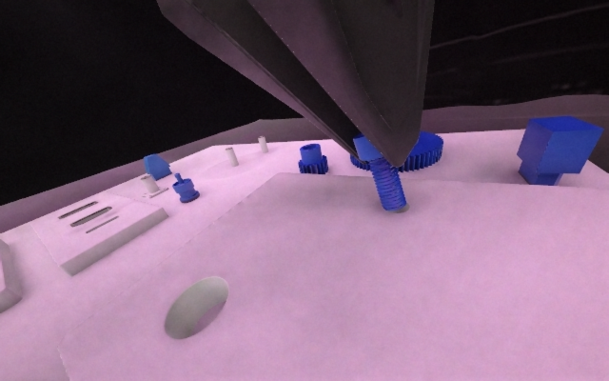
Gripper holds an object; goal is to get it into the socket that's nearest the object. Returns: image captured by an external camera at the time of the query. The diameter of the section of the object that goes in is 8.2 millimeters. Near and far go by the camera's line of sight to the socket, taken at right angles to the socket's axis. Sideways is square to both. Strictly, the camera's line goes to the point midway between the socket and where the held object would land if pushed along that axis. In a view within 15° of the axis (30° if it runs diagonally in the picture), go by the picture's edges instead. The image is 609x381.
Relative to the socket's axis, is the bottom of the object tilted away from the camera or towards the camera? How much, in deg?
towards, 5 degrees
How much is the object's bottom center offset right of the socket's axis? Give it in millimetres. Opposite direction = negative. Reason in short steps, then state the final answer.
Bottom at (394, 204), socket at (395, 205)
Gap along the axis ≈ 2.9 mm
Pushed straight in, it lands at (394, 211)
Its miss has a component of 1.7 px left
Scale that way ≈ 2.93 px/mm
Offset = 1.7 / 2.93 = 0.6 mm
=> -0.6
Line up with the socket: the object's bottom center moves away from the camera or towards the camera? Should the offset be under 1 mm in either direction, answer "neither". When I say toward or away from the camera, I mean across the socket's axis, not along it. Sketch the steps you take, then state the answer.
Bottom at (394, 204), socket at (395, 205)
Gap along the axis ≈ 2.9 mm
Pushed straight in, it lands at (394, 211)
Its miss has a component of 5.8 px towards the camera
Scale that way ≈ 1.55 px/mm
Offset = 5.8 / 1.55 = 3.7 mm
=> away
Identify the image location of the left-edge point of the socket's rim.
(383, 204)
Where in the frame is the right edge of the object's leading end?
(406, 202)
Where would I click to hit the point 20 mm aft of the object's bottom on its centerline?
(378, 153)
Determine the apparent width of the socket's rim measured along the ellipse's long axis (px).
26 px
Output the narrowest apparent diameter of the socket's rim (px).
14 px
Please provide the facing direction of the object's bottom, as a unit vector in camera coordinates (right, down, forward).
[0.40, 0.88, 0.28]
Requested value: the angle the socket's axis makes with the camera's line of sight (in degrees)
55 degrees
